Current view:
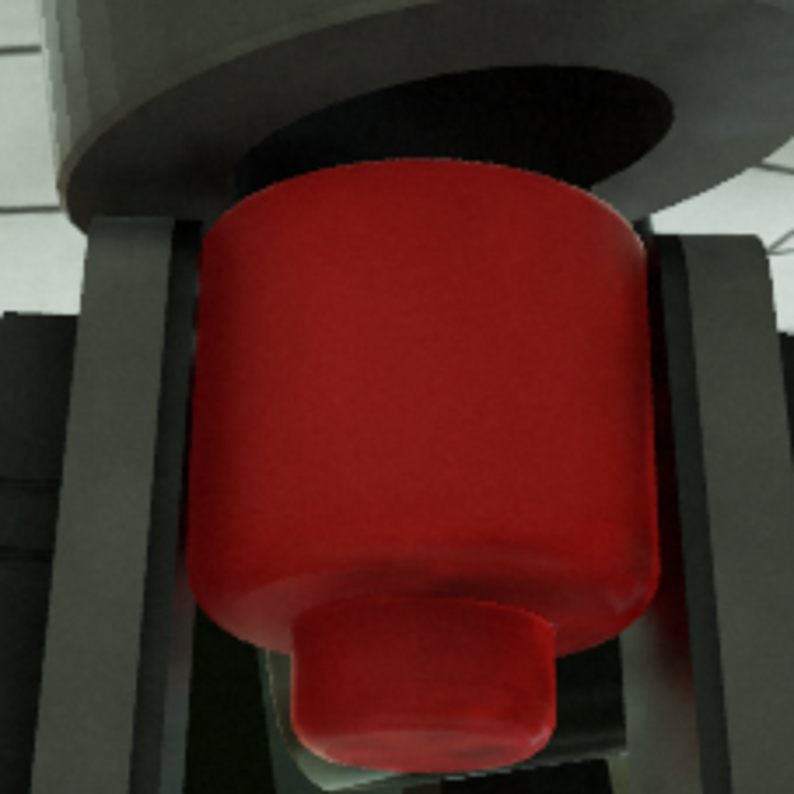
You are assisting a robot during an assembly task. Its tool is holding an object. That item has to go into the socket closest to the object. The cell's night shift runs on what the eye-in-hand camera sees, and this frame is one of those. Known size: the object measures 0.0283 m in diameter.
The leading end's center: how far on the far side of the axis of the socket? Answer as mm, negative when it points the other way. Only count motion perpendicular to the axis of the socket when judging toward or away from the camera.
-0.9
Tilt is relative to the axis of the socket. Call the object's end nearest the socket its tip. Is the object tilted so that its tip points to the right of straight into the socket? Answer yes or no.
yes
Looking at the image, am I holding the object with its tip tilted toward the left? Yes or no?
No
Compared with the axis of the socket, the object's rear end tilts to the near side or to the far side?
near side
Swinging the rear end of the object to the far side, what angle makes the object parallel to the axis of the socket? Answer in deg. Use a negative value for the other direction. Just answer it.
10
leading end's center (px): (420, 259)
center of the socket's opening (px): (451, 158)
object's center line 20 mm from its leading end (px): (421, 566)
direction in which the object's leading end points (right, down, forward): [0.02, -0.87, 0.50]
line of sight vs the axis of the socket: 71°
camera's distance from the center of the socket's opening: 12.6 cm
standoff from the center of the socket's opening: 6.7 mm
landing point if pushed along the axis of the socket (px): (403, 162)
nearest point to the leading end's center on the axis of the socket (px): (469, 254)
